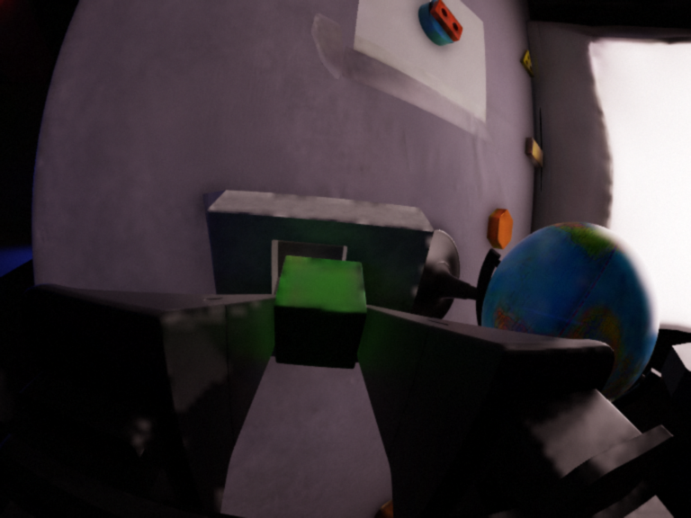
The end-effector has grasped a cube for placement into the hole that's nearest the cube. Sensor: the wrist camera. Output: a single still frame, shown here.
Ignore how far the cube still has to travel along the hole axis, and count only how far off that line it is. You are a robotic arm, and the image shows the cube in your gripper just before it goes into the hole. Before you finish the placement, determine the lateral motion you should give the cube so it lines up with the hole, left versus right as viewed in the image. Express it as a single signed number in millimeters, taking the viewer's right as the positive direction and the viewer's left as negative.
-5.6 mm

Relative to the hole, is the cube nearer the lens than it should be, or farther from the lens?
Farther

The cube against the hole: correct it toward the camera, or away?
toward the camera

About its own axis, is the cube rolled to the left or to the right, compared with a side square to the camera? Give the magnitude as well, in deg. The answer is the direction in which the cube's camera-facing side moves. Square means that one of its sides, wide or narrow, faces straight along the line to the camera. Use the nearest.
1° right

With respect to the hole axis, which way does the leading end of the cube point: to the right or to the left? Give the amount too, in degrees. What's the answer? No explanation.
0°

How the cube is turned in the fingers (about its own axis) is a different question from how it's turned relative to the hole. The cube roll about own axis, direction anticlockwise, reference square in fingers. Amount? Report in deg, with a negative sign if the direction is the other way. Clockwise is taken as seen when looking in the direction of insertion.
2
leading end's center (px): [320, 288]
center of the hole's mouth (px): [307, 274]
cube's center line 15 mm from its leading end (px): [319, 315]
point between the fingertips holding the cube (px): [324, 311]
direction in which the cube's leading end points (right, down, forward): [-0.02, -0.54, 0.84]
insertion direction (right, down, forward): [-0.03, -0.51, 0.86]
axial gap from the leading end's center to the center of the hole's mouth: 4.6 mm
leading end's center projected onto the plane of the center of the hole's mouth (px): [321, 281]
